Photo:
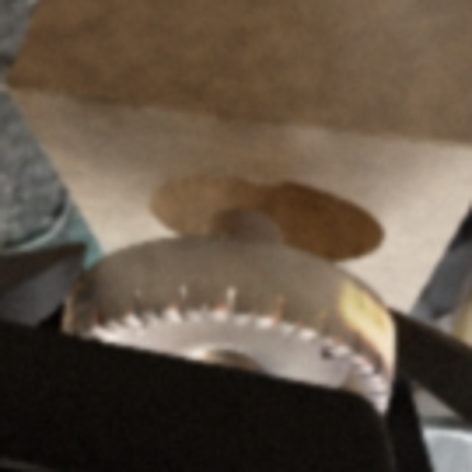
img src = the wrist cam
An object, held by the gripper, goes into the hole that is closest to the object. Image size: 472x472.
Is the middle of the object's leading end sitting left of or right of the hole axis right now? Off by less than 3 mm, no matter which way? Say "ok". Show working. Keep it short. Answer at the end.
Leading end at (242, 231), hole at (265, 224)
Gap along the axis ≈ 5.9 mm
Pushed straight in, it lands at (246, 207)
Its miss has a component of 20.6 px left
Scale that way ≈ 3.99 px/mm
Offset = 20.6 / 3.99 = 5.2 mm
So: left
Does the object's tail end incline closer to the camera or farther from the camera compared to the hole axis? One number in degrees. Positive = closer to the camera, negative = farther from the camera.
15
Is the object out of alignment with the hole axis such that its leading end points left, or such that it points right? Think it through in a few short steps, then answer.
Leading end at (242, 231)
30 mm back along its center line: (227, 356)
If it were straight, that would be at (220, 367)
The difference has a component of 6.0 px right
At about 4.69 px/mm, that's 6.0 / 4.69 = 1.3 mm
Its tail end leans asin(1.3 / 30) = 2° that way, so its leading end points left
So: left
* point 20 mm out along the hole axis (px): (252, 305)
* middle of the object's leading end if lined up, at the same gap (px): (261, 247)
